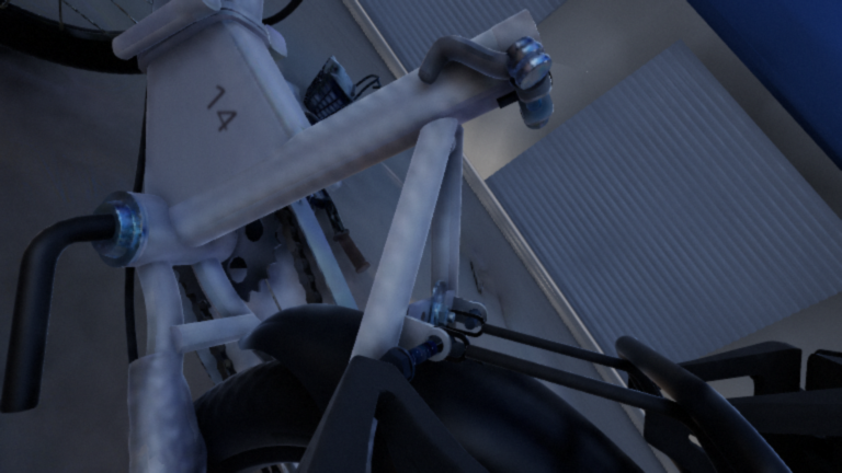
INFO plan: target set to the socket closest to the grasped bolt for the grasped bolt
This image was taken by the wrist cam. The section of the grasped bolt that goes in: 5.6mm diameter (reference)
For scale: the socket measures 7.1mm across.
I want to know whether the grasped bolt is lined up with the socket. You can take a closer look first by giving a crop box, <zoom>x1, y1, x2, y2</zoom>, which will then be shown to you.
<zoom>360, 300, 470, 410</zoom>
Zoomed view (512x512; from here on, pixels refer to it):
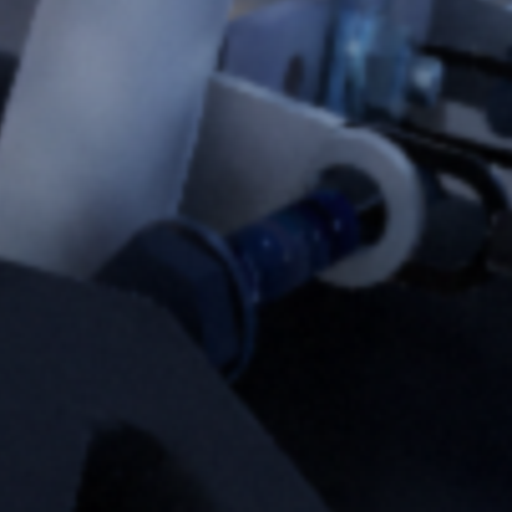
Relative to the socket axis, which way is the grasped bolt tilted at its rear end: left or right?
Left
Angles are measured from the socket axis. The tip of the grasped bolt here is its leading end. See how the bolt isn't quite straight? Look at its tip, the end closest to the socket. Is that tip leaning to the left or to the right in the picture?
Right
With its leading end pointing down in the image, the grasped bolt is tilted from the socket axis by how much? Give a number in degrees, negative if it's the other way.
-5.9
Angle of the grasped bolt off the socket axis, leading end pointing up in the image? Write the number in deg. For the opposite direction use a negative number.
5.9
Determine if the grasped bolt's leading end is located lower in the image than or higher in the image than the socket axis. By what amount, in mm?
0 mm
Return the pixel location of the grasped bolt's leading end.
[330, 224]
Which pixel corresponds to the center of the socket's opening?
[344, 211]
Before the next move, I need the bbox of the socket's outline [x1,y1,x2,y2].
[303, 165, 387, 256]
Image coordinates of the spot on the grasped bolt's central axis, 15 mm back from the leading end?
[208, 290]
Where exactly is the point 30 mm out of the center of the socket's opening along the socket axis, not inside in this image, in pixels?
[199, 325]
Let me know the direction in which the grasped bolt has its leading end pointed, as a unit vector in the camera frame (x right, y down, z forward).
[0.60, -0.07, 0.80]
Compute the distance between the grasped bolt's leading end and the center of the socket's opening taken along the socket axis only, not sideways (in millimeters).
3 mm
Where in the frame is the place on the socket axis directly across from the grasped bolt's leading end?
[331, 221]
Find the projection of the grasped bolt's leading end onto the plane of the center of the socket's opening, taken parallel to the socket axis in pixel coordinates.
[343, 213]
